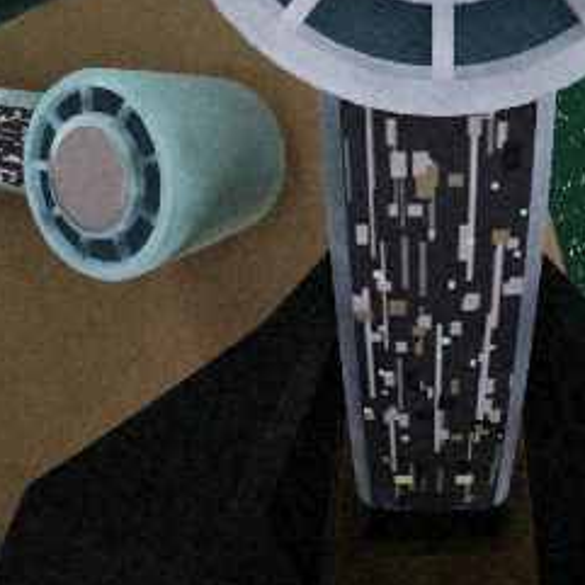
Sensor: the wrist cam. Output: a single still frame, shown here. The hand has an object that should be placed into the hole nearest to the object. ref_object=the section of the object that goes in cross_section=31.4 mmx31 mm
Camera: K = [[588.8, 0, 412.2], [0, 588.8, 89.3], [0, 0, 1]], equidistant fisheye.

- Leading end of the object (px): (432, 455)
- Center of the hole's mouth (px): (433, 479)
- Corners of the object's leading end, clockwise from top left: (367, 404), (497, 404), (510, 509), (355, 509)
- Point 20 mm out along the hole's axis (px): (433, 431)
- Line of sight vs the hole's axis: 32 deg
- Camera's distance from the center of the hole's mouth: 14.6 cm
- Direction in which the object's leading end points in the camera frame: [0.01, 0.96, 0.29]
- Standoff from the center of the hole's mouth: 10.7 mm
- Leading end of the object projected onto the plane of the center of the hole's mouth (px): (432, 479)
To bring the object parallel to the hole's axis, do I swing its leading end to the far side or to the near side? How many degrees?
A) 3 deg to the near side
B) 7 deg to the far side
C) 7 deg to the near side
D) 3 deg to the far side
D
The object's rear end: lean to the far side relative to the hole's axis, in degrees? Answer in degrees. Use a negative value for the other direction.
3
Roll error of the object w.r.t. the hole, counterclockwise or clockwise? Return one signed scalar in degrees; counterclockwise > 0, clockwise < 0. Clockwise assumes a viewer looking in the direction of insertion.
-1
